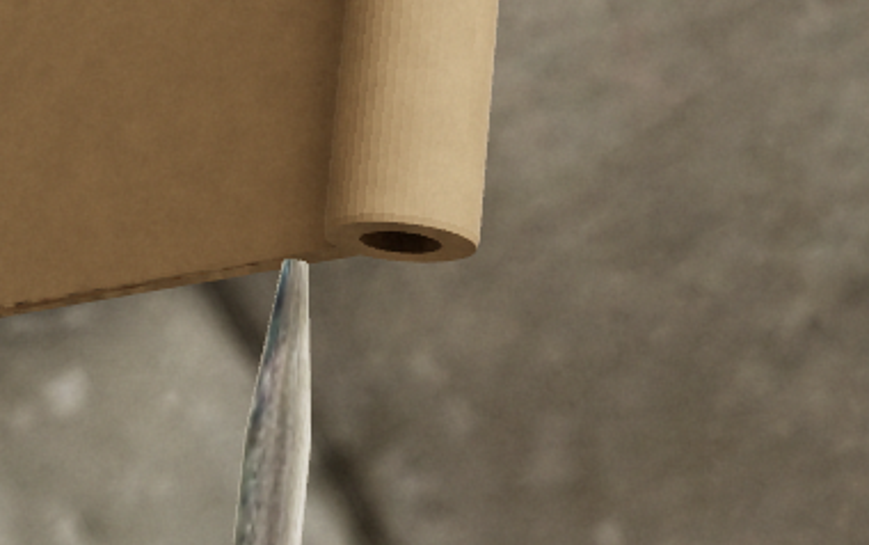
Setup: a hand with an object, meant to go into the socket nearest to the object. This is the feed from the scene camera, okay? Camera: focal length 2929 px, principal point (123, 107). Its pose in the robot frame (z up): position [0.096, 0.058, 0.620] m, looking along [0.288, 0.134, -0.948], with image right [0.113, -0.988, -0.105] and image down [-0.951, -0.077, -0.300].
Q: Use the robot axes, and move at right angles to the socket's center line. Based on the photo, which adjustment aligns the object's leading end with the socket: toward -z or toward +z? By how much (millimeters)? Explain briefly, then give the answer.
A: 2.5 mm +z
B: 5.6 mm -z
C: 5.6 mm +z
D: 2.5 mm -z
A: Move to the right ≈ 8.0 mm, along [0.00, -1.00, -0.06]
Move further from the camera ≈ -6.1 mm, along [0.00, 0.06, -1.00]
z: 8.0 × -0.06 + -6.1 × -1.0 = 5.6 mm
Answer: C
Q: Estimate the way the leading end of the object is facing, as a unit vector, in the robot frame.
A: [1.00, 0.00, -0.01]
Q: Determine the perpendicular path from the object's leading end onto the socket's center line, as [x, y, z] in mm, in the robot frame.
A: [0.0, -8.3, 5.7]
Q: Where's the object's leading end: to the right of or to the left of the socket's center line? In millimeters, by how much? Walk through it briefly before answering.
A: Leading end at (295, 262), socket at (400, 242)
Gap along the axis ≈ 0.9 mm
Pushed straight in, it lands at (296, 252)
Its miss has a component of 102.8 px to the left
Scale that way ≈ 12.87 px/mm
Offset = 102.8 / 12.87 = 8.0 mm
Answer: 8.0 mm left
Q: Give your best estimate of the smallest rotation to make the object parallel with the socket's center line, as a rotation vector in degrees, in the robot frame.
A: [0, -1, 0]
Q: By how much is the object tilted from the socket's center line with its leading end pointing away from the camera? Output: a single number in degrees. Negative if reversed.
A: 1
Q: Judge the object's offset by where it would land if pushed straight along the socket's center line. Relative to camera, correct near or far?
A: Near
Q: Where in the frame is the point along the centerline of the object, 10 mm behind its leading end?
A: (282, 386)
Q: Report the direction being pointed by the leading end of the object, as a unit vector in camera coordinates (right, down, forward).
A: [0.12, -0.95, 0.30]
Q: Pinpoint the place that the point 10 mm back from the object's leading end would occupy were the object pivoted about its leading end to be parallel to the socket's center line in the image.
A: (283, 386)
